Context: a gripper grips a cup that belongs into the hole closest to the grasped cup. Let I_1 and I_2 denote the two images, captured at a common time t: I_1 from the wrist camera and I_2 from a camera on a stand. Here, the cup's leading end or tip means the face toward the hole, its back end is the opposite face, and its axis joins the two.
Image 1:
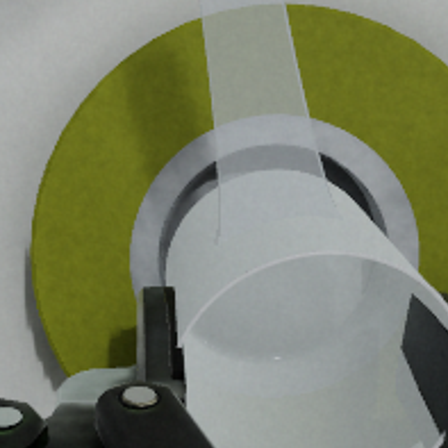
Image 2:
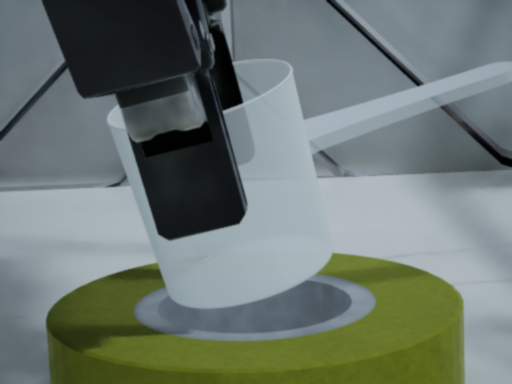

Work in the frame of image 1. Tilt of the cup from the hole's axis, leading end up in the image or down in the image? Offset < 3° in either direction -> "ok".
Up
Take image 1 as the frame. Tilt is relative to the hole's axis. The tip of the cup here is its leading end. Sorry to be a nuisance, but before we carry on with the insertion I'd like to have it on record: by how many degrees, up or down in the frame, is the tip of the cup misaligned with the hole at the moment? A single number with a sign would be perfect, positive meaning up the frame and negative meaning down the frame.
+13°
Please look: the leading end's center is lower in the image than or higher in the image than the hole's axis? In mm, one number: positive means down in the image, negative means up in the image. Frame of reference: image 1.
0.4
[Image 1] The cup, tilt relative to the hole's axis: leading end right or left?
Left
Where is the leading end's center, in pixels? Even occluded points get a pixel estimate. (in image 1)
(270, 269)
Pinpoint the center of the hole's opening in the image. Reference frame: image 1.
(272, 260)
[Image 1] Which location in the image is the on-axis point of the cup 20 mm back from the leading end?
(286, 311)
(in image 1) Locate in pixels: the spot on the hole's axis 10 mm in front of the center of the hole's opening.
(276, 269)
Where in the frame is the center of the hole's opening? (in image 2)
(254, 304)
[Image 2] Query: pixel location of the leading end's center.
(251, 272)
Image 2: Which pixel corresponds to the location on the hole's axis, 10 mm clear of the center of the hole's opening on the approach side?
(252, 265)
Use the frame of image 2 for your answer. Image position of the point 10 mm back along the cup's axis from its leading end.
(241, 236)
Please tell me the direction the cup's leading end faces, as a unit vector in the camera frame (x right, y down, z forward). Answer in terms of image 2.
[0.26, 0.92, 0.30]
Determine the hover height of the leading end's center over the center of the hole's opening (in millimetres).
7.9
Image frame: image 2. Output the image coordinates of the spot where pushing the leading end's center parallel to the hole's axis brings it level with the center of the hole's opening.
(252, 302)
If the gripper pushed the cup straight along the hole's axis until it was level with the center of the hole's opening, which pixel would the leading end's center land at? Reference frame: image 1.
(267, 262)
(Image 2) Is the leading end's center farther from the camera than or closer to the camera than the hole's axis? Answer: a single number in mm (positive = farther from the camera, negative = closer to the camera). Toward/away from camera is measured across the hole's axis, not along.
1.1
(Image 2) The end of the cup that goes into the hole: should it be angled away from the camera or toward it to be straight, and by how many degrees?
Toward the camera, 5°
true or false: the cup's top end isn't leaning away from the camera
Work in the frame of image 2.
true
